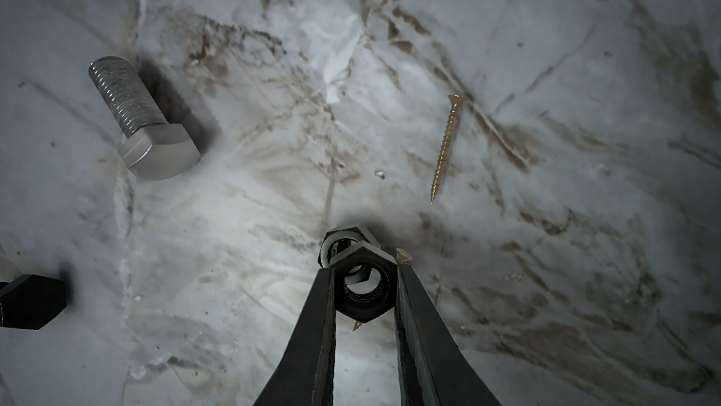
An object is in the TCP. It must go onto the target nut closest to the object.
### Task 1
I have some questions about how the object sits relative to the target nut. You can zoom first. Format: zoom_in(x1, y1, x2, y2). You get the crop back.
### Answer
zoom_in(300, 190, 460, 350)
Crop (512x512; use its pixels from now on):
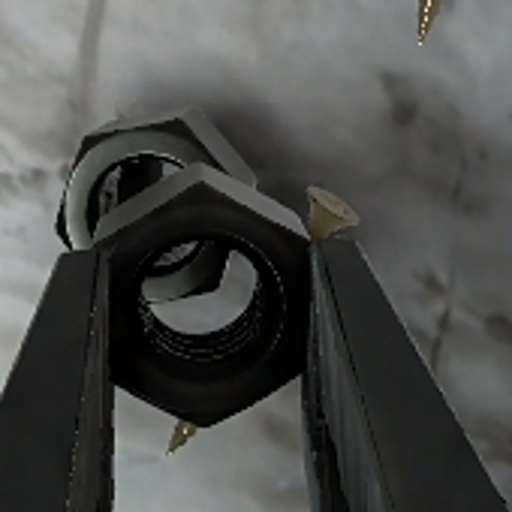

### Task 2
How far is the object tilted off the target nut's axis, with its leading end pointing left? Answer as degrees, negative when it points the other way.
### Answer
10

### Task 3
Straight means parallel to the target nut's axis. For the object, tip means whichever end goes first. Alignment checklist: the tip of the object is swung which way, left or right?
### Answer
left
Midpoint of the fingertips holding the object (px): (201,286)
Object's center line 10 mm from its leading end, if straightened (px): (183,302)
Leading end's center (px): (199,271)
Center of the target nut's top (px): (147,216)

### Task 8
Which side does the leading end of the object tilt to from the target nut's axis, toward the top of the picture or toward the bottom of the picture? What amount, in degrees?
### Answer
0°

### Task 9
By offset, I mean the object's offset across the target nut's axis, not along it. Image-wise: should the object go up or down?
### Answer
Up
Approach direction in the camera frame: [0.15, -0.07, 0.99]
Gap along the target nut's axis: 9.8 mm
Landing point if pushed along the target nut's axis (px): (211,245)
